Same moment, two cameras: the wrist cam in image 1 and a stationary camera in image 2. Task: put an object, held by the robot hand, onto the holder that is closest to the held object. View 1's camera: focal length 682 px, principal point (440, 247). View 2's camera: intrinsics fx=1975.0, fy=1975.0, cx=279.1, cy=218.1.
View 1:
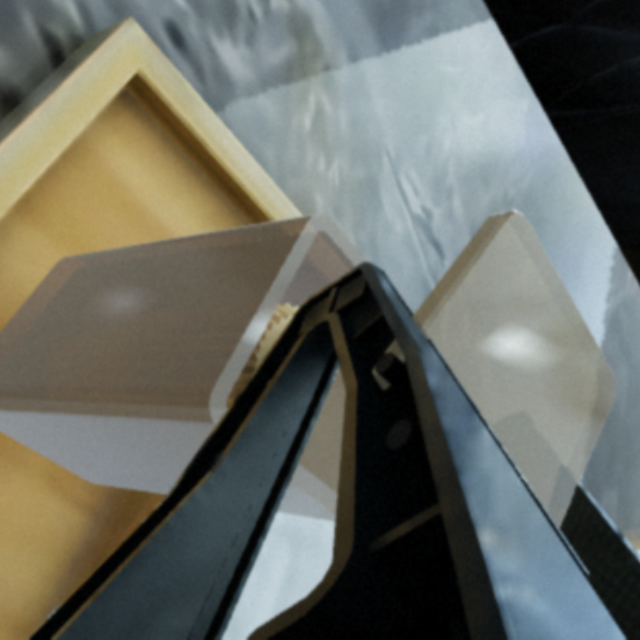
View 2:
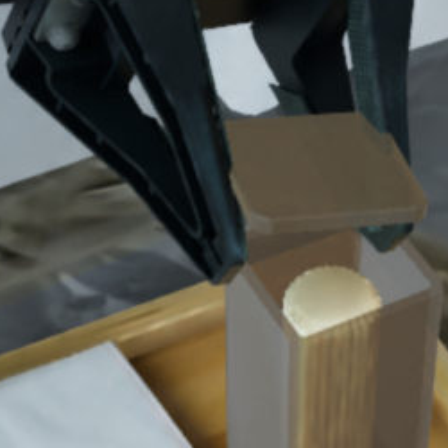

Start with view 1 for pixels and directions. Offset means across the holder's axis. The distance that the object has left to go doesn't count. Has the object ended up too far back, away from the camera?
Yes
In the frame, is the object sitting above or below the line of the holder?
Below
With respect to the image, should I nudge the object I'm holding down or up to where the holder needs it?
up
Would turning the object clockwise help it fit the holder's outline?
No.
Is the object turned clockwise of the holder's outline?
Yes.
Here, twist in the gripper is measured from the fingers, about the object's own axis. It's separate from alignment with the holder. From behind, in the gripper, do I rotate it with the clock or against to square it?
against
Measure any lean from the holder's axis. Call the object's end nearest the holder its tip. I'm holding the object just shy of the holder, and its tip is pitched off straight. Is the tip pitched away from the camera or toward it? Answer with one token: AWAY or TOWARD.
AWAY
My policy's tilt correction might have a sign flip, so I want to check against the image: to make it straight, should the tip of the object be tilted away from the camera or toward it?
The tip should be tilted toward the camera.
